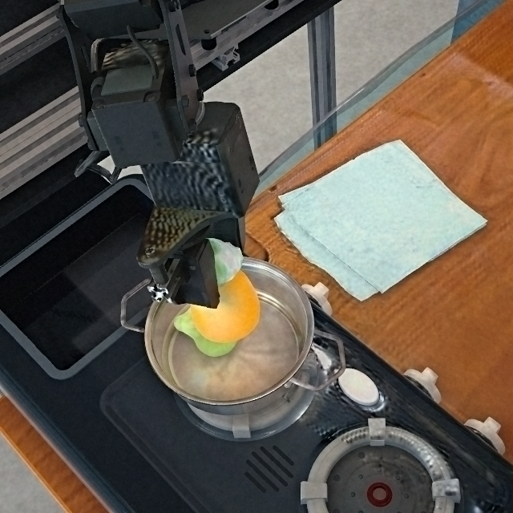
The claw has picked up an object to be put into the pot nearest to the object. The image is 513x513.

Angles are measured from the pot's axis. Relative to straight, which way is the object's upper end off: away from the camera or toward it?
Its upper end is off away from the camera.

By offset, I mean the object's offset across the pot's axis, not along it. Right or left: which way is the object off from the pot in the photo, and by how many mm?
Right, 0.9 mm

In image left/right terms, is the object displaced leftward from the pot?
No

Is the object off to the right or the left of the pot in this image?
The right
